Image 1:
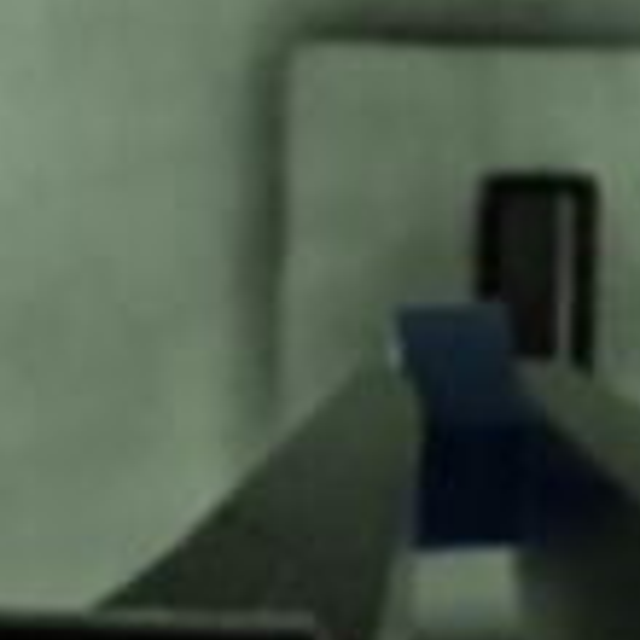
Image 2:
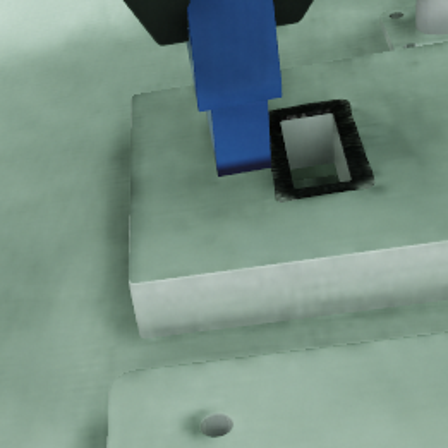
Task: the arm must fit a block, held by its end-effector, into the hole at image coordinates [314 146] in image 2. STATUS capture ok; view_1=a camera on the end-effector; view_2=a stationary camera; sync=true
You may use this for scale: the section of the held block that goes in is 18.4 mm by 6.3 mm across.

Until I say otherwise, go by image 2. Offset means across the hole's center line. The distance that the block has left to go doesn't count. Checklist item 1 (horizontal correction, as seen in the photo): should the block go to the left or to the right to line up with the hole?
Right
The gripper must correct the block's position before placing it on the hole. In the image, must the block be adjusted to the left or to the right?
To the right
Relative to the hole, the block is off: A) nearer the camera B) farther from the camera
A
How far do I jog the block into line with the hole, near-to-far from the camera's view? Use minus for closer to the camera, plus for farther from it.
+9 mm
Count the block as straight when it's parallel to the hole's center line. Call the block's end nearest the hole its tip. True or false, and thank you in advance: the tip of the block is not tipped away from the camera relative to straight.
False
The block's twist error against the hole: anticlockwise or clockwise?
The twist error is anticlockwise.
